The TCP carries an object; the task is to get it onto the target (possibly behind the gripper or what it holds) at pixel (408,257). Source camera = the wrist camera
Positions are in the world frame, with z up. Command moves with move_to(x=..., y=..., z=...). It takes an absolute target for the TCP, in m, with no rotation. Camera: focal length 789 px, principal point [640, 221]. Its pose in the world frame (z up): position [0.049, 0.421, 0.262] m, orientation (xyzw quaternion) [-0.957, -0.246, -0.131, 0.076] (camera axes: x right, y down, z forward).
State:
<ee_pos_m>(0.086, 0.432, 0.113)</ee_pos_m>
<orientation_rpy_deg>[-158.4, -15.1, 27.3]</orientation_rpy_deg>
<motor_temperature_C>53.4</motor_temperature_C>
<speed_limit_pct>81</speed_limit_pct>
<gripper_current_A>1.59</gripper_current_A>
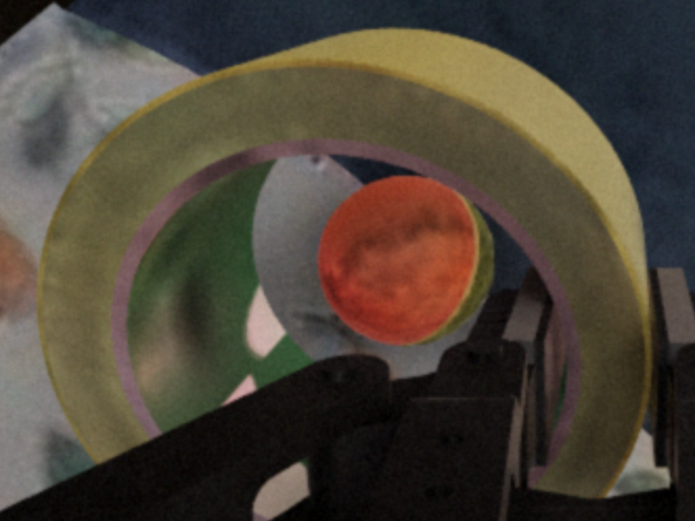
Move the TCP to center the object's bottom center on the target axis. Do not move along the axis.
move_to(x=0.083, y=0.433, z=0.113)
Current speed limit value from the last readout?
81%
